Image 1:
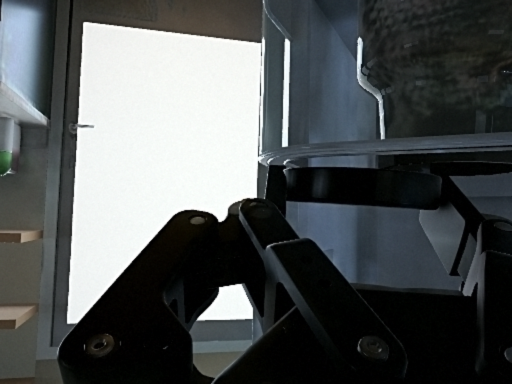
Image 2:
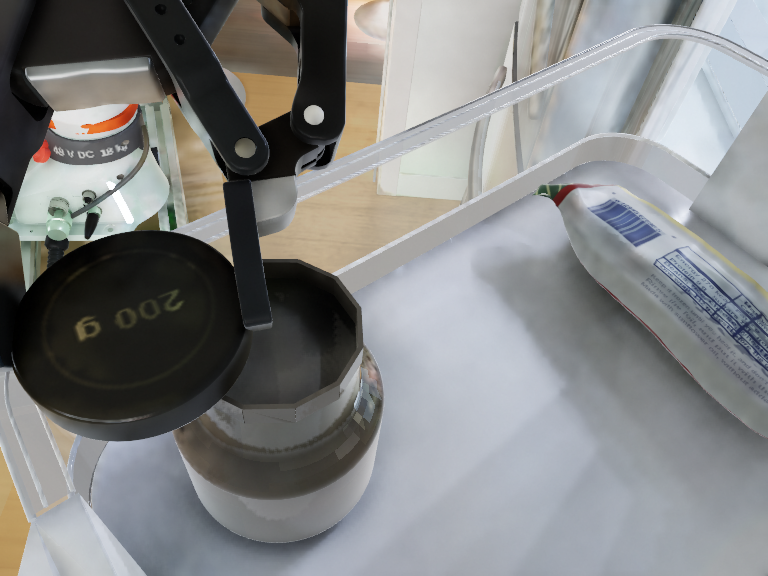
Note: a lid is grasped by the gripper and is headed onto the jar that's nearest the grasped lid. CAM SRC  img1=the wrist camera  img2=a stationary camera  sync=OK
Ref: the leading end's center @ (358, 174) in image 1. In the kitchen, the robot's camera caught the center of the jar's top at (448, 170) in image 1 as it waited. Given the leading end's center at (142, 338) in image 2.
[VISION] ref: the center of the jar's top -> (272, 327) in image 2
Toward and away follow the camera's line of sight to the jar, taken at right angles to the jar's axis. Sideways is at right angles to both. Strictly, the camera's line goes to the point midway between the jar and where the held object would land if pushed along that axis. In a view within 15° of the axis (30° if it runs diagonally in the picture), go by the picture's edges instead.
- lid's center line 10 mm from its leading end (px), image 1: (356, 200)
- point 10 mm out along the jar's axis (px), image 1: (448, 196)
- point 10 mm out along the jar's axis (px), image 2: (270, 306)
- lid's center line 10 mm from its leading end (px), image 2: (132, 318)
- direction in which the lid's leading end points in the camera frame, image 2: [-0.06, 0.58, 0.81]
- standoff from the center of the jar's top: 0.27 cm
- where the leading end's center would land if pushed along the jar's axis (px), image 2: (144, 343)
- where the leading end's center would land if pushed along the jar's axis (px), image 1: (358, 167)
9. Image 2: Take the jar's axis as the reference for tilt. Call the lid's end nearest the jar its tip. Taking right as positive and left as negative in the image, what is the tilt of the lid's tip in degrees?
2°
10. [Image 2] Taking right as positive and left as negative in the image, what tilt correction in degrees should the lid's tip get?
-2°
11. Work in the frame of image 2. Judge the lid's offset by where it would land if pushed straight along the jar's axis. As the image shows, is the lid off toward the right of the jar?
No
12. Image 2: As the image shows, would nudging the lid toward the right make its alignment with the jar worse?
No
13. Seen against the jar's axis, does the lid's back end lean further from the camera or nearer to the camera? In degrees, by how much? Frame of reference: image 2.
nearer, 1°
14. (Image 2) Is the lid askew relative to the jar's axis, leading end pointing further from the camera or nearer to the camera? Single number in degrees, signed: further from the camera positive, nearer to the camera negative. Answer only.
1
